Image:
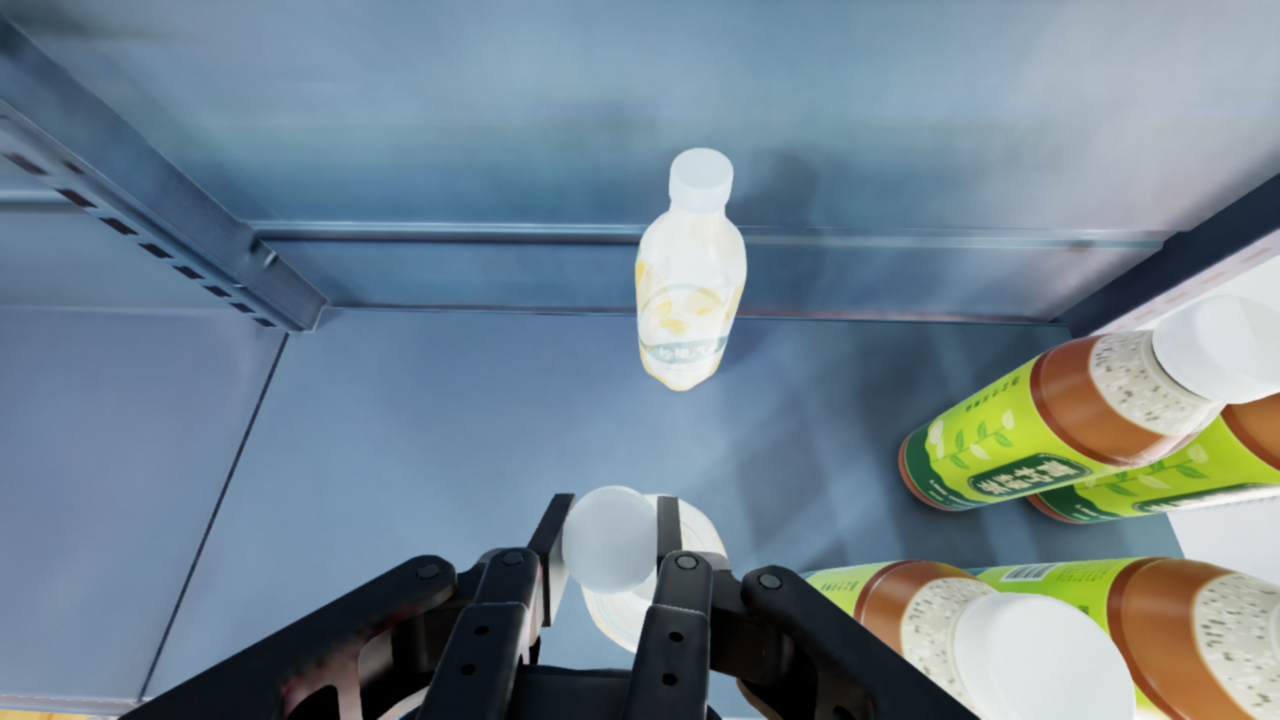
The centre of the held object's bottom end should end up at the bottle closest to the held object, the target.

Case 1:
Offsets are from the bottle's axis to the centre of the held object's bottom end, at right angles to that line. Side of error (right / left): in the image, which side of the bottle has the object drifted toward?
Left
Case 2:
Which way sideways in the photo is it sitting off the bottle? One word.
left
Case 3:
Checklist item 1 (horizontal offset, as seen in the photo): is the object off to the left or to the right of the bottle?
Left
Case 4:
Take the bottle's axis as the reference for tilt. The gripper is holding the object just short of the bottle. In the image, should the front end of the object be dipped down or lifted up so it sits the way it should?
down
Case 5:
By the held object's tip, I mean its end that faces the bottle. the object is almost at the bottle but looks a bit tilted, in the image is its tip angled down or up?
its tip is angled up.
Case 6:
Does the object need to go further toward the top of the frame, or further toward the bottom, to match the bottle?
Further toward the bottom
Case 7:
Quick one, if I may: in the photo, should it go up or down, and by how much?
Down, 8 mm
